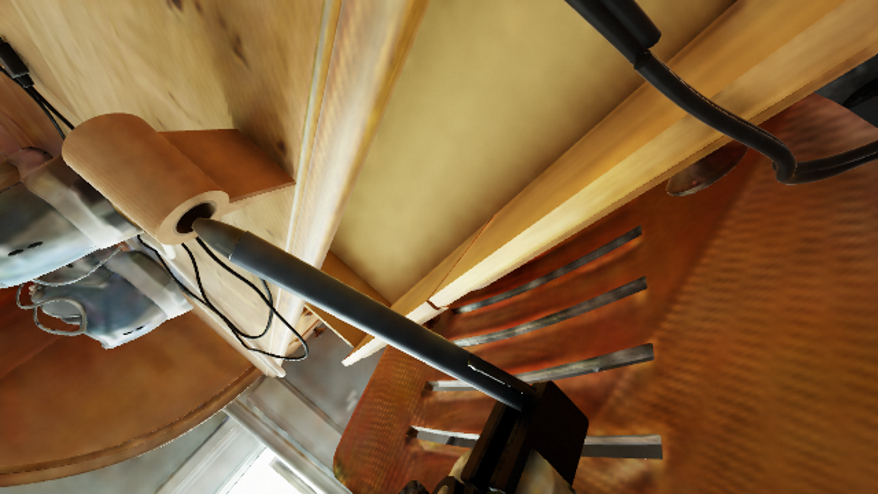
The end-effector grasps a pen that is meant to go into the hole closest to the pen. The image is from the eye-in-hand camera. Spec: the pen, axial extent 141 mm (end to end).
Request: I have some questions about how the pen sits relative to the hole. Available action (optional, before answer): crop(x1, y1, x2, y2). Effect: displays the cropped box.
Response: crop(140, 160, 380, 400)
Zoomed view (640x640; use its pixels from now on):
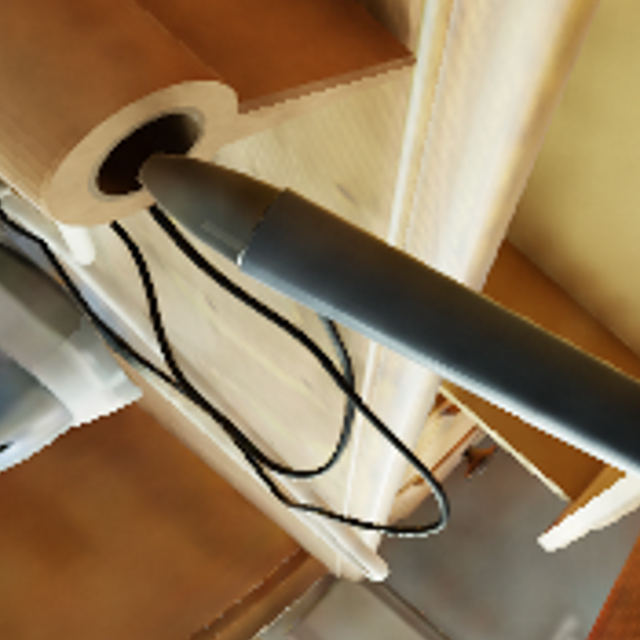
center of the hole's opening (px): x=150, y=154
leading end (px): x=145, y=165
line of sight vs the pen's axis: 72.1°
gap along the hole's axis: 2.5 mm
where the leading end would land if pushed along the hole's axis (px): x=126, y=148
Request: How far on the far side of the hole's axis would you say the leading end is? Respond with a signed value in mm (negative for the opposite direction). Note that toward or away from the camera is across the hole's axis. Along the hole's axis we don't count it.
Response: -3.9
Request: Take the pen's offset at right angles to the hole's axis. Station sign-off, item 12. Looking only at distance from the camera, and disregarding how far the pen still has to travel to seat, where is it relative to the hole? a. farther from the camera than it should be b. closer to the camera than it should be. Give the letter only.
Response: b
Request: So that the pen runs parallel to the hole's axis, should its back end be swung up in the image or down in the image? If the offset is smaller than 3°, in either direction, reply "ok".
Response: down
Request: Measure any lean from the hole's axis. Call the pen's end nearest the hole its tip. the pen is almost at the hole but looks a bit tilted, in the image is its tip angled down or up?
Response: its tip is angled down.
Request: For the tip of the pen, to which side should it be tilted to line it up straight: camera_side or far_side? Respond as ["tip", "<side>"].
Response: ["tip", "far_side"]
